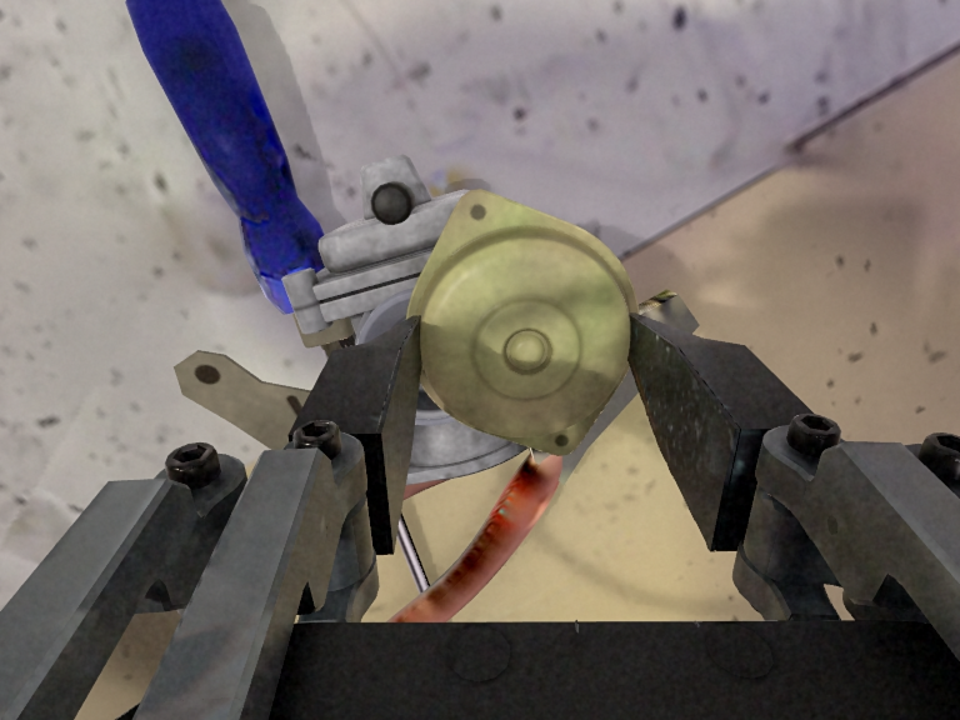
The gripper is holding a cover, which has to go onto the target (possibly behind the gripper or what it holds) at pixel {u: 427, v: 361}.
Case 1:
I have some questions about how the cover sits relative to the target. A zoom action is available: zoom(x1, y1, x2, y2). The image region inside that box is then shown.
zoom(250, 70, 810, 630)
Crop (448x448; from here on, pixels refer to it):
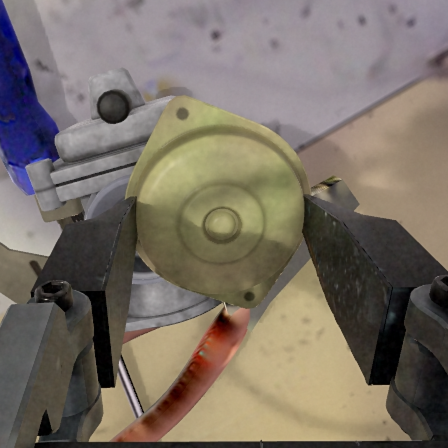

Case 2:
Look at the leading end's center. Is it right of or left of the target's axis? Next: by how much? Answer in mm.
right, 22.4 mm

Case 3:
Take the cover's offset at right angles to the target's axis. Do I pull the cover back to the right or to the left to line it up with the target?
left

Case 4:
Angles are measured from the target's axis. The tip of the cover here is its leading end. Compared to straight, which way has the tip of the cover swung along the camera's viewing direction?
Toward the camera

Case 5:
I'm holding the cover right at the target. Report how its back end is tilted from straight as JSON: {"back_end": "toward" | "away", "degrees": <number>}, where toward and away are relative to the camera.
{"back_end": "away", "degrees": 3}

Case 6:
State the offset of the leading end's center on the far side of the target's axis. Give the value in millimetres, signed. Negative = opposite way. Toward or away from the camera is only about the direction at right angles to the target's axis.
-7.1

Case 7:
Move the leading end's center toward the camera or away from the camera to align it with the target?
away

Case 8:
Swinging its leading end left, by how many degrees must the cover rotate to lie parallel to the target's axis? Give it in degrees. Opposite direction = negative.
0

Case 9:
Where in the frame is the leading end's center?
(218, 211)

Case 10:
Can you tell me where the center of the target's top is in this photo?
(141, 232)

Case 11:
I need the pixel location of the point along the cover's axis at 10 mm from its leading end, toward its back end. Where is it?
(221, 223)

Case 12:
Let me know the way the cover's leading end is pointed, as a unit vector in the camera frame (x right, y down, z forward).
[-0.02, -0.37, 0.93]

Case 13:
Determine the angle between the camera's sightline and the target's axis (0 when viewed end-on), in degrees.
19 degrees

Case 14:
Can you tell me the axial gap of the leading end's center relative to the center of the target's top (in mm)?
5.9 mm

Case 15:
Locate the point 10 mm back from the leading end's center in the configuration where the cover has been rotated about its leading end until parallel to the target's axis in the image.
(221, 221)

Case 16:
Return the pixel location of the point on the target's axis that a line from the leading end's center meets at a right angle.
(140, 239)

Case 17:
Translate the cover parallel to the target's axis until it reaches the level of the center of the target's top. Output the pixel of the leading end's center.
(216, 205)
